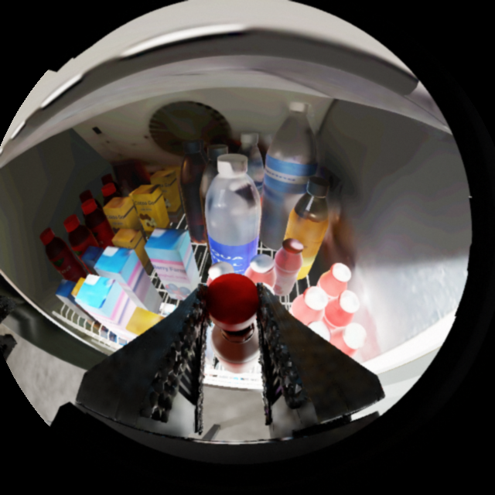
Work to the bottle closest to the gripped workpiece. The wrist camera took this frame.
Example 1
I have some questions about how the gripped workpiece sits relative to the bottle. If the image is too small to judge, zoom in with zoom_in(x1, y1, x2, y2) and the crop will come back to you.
zoom_in(180, 260, 280, 360)
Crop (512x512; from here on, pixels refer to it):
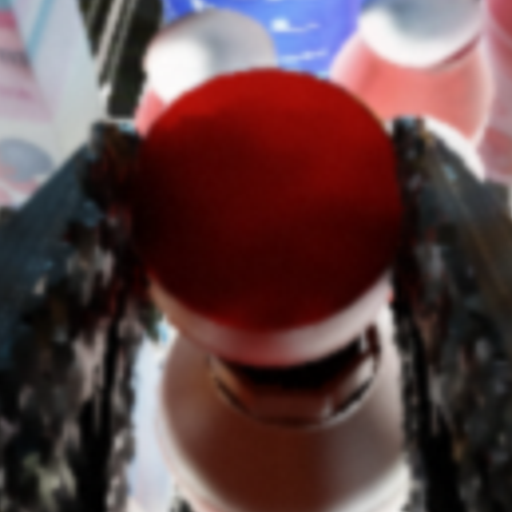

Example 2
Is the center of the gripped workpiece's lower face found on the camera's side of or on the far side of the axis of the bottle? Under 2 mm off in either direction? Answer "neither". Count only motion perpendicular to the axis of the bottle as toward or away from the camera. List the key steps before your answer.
Bottom at (269, 235), bottle at (291, 317)
Gap along the axis ≈ 26.1 mm
Pushed straight on, it lands at (275, 318)
Its miss has a component of 1.0 px towards the camera
Scale that way ≈ 6.53 px/mm
Offset = 1.0 / 6.53 = 0.2 mm
So: neither

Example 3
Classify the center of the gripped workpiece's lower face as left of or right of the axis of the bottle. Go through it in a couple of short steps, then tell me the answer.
Bottom at (269, 235), bottle at (291, 317)
Gap along the axis ≈ 26.1 mm
Pushed straight on, it lands at (275, 318)
Its miss has a component of 16.0 px left
Scale that way ≈ 7.23 px/mm
Offset = 16.0 / 7.23 = 2.2 mm
So: Left

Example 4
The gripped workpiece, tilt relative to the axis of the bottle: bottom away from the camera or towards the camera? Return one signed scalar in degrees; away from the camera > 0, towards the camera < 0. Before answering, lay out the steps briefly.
Bottom at (269, 235)
10 mm back along its center line: (267, 208)
If it were straight, that would be at (267, 193)
The difference has a component of 14.7 px towards the camera
At about 8.16 px/mm, that's 14.7 / 8.16 = 1.8 mm
Its back end leans asin(1.8 / 10) = 10° that way, so its bottom points away from the camera
So: 10
